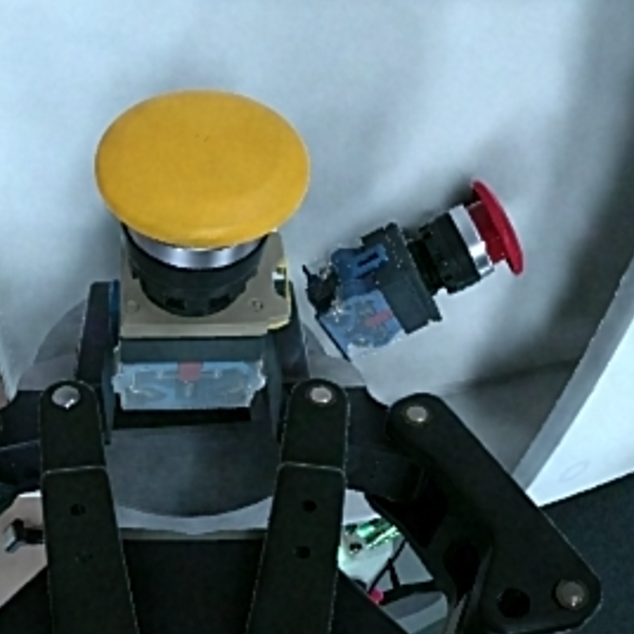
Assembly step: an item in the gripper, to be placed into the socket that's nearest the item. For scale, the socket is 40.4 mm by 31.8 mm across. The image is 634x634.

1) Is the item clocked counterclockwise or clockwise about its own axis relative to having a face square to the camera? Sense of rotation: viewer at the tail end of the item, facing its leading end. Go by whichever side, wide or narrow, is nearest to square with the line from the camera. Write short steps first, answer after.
Across its leading end, its midline runs from [123, 366] to [243, 364]
Square to the camera, that would run from [124, 360] to [243, 370]
So it's rolled about 6° counterclockwise
Answer: counterclockwise
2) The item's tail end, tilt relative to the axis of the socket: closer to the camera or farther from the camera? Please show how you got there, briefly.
If it were straight, the item would be seen about 39° from end-on
It's seen about 29° from end-on
Its tail end leans 39 - 29 = 10° closer to the camera, so its leading end points farther from the camera
Answer: closer
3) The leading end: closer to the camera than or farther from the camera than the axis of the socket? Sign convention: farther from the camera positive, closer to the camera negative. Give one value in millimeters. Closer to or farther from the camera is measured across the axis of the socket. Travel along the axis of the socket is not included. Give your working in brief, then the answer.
Leading end at [183, 365], socket at [184, 377]
Gap along the axis ≈ 4.6 mm
Pushed straight in, it lands at [182, 376]
Its miss has a component of 1.1 px farther from the camera
Scale that way ≈ 2.87 px/mm
Offset = 1.1 / 2.87 = 0.4 mm
Answer: 0.4
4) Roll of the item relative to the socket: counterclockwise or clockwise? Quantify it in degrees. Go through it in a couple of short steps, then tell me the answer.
Across its leading end, its midline runs from [123, 366] to [243, 364]
Matched to the socket, that would run from [123, 369] to [242, 361]
So it's rolled about 4° clockwise
Answer: clockwise, 4 deg
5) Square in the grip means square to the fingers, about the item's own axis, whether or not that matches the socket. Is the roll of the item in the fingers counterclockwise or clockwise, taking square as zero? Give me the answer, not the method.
counterclockwise
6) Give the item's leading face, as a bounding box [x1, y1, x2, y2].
[122, 321, 247, 413]
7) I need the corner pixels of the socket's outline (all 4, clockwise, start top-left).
[107, 337], [246, 330], [267, 419], [111, 430]
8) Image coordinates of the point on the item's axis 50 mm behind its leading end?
[193, 247]
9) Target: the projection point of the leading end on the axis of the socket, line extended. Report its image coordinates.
[184, 367]
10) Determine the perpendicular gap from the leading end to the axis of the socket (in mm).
0.5 mm
